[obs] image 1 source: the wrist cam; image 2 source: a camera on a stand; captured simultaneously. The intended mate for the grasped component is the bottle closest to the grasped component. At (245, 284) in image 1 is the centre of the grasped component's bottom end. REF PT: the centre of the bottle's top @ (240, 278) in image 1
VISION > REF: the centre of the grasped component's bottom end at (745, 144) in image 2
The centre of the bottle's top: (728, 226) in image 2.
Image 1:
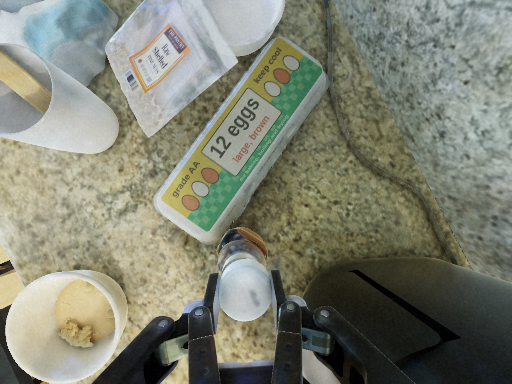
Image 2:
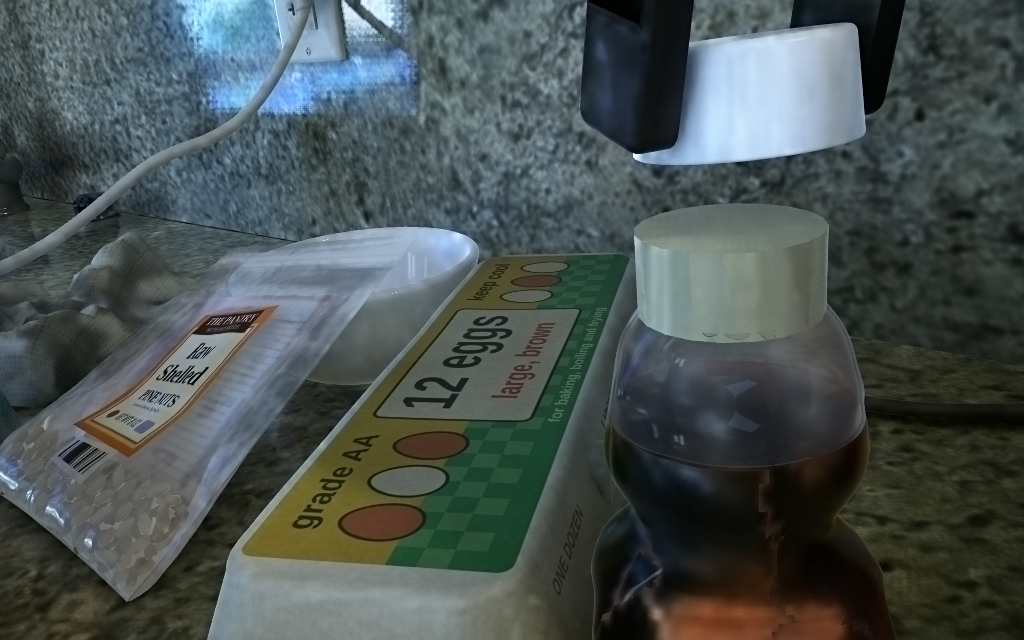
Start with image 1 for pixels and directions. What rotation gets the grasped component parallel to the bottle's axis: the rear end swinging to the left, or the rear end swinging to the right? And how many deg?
Right, 1 deg

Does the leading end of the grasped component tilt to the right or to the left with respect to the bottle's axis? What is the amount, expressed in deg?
Right, 1 deg

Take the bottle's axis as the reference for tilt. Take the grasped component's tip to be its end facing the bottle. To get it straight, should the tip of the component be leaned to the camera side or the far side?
Lean it 4° to the camera side.

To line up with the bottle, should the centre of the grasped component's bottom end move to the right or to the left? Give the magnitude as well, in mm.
Left, 4 mm
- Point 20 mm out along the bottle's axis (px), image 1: (240, 287)
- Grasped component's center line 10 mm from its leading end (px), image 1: (245, 289)
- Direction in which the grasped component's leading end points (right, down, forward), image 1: [-0.03, 0.09, 1.00]
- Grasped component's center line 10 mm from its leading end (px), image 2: (742, 89)
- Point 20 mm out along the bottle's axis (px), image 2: (726, 118)
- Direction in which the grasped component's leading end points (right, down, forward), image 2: [0.14, 0.95, 0.28]
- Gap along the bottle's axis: 15 mm
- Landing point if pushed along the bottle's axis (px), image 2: (746, 222)
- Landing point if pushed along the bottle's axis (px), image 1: (245, 278)
